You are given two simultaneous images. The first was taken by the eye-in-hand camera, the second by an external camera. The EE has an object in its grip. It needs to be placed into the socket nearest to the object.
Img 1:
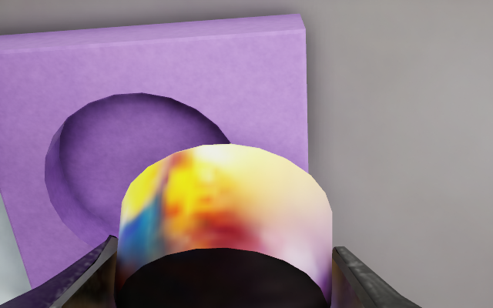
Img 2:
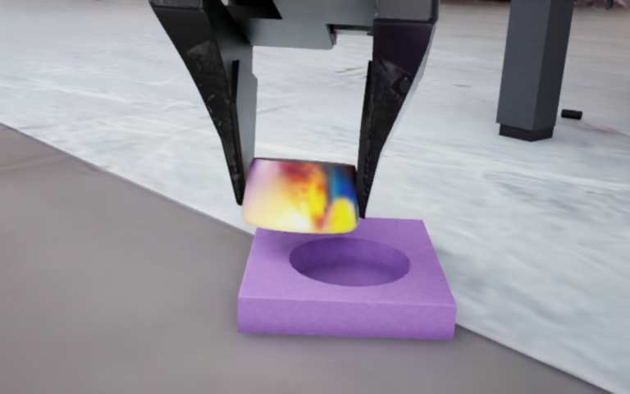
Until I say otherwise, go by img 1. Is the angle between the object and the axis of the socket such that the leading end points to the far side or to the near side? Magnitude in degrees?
13° to the near side

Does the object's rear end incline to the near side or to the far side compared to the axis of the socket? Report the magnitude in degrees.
13° to the far side

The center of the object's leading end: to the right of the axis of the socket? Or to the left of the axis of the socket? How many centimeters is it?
2.43 cm right

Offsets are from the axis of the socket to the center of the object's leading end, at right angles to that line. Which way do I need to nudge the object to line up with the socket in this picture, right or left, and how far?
Left, 24.3 mm

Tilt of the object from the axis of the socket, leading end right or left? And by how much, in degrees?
2° left

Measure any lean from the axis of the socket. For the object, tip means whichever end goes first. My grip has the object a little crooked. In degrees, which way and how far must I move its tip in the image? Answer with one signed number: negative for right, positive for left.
-2°
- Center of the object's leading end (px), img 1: [227, 217]
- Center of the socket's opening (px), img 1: [144, 185]
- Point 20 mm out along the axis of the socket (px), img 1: [132, 224]
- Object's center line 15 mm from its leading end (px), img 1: [224, 262]
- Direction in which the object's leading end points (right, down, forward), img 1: [0.01, -0.66, 0.75]
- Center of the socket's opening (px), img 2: [349, 259]
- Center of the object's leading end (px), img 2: [299, 224]
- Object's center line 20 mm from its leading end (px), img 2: [302, 182]
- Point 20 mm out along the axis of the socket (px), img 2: [352, 220]
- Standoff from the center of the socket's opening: 1.58 cm
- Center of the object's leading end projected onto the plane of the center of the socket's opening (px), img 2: [298, 255]
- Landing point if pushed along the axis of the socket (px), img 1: [228, 187]
